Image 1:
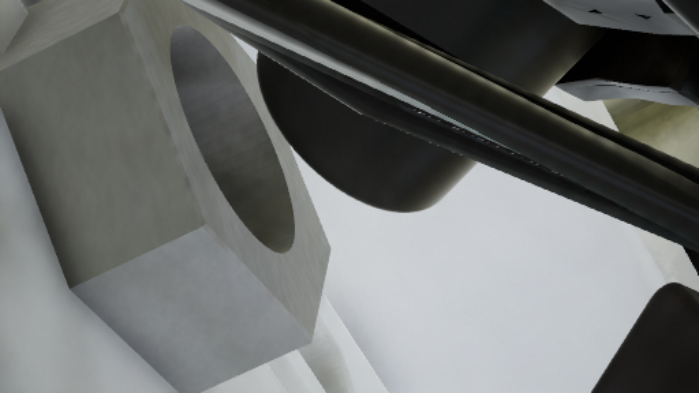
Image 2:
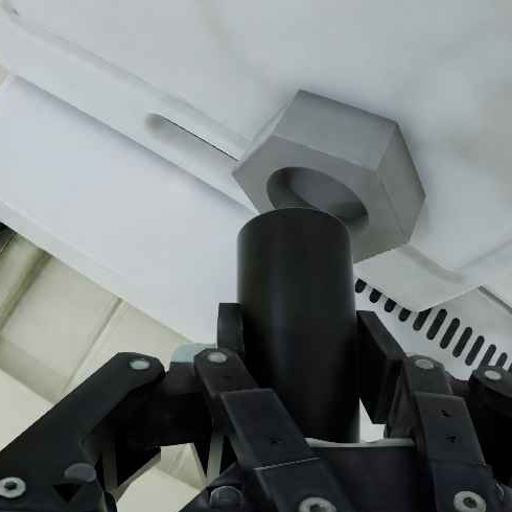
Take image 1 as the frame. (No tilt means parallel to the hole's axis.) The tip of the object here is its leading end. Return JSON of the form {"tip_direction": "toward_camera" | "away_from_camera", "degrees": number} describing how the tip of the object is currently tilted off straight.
{"tip_direction": "away_from_camera", "degrees": 20}
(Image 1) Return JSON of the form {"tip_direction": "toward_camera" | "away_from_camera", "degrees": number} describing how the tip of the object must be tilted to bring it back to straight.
{"tip_direction": "toward_camera", "degrees": 20}
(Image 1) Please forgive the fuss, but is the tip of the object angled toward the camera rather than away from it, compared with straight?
No
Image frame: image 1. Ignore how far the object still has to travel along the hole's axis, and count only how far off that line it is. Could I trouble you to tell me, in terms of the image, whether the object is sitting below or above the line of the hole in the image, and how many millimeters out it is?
Below, 6 mm
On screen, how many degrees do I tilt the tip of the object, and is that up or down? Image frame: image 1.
17°, up
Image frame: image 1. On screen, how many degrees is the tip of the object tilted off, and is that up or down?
17°, down
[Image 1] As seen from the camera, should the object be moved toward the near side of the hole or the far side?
far
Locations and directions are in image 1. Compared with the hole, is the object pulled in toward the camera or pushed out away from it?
Pulled in
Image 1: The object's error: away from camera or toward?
Toward the camera.
